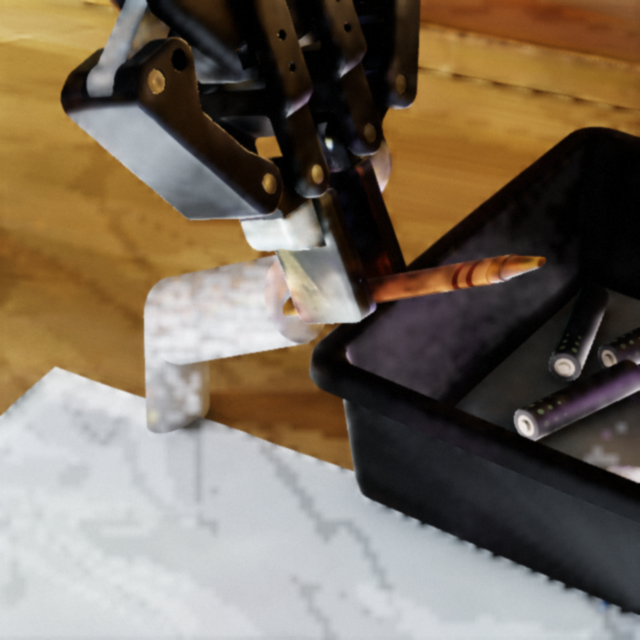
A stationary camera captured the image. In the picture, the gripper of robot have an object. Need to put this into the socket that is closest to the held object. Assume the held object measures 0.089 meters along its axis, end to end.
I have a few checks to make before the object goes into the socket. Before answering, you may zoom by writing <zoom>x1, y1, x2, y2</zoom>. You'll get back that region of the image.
<zoom>250, 230, 420, 400</zoom>
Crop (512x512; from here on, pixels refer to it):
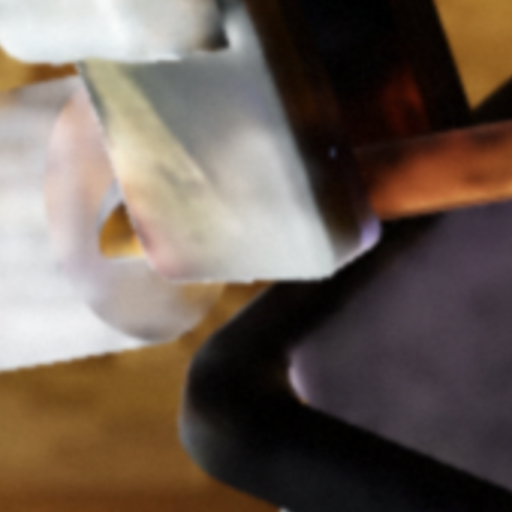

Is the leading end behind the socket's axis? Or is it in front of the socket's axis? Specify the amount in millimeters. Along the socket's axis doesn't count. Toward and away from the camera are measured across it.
in front, 4.0 mm

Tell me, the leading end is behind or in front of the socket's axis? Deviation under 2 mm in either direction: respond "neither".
in front

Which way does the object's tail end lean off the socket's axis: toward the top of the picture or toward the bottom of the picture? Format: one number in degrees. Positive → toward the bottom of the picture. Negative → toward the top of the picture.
1

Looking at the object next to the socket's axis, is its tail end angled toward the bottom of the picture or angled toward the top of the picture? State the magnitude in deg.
down, 1°

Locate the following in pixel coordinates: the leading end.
(130, 224)

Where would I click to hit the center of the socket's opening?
(141, 204)

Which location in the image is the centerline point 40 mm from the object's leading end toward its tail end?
(450, 170)

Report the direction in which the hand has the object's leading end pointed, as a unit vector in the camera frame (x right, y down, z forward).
[-0.72, 0.12, 0.68]

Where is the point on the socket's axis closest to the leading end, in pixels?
(156, 201)

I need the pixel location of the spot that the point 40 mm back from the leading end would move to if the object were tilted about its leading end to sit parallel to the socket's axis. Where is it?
(448, 165)

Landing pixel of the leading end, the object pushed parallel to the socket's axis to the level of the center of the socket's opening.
(115, 227)
